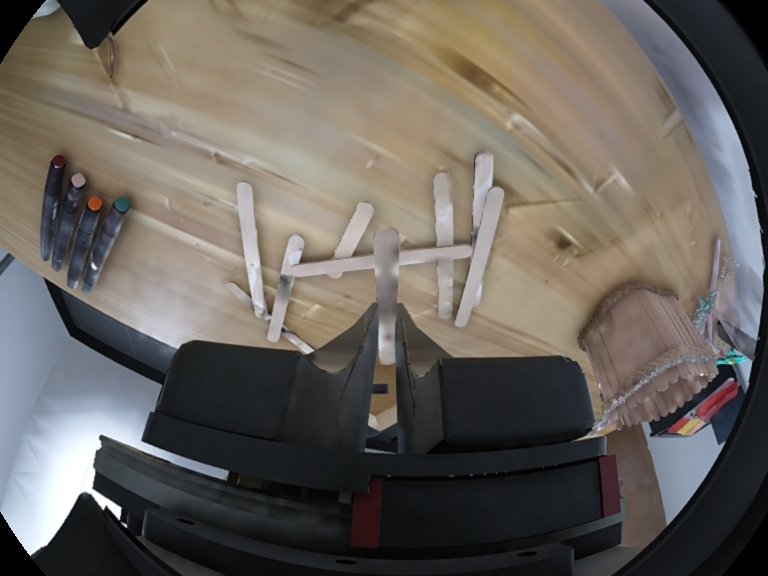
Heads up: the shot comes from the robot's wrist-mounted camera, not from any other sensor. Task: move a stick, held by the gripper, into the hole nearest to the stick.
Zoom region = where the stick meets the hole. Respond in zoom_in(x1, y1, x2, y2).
zoom_in(340, 300, 440, 400)
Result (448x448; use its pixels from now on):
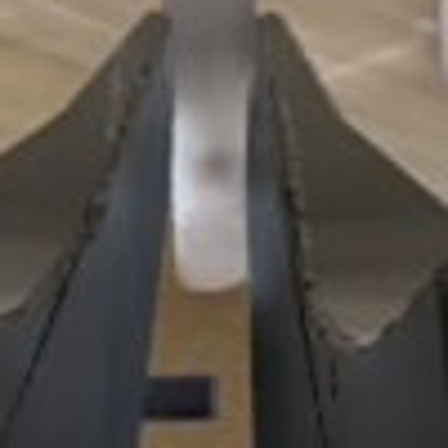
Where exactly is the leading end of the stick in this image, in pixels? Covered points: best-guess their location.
[211, 286]
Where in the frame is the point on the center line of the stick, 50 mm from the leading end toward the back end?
[210, 105]
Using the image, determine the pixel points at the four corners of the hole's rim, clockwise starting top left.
[115, 378], [211, 377], [210, 417], [112, 419]
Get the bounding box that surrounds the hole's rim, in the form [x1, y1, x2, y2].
[112, 377, 211, 419]
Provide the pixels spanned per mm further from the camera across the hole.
5.6
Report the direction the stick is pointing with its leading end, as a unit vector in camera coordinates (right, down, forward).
[0.01, 0.63, 0.78]
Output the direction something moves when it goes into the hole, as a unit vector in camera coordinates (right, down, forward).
[0.09, 0.72, 0.69]
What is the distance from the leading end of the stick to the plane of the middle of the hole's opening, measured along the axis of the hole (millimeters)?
17.5 mm
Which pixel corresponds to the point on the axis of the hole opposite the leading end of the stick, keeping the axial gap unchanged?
[148, 343]
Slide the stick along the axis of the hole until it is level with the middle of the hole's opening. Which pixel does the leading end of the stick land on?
[220, 343]
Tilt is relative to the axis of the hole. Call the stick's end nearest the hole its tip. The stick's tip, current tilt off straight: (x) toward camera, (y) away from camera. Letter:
y
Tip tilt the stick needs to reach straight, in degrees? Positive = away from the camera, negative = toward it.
-8°
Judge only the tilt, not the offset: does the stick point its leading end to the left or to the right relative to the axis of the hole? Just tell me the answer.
left
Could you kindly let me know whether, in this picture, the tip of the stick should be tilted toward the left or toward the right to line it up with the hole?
The tip should be tilted toward the right.
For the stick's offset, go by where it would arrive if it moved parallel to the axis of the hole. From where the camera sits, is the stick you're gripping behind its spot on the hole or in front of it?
Behind
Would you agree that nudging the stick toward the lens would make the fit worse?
No
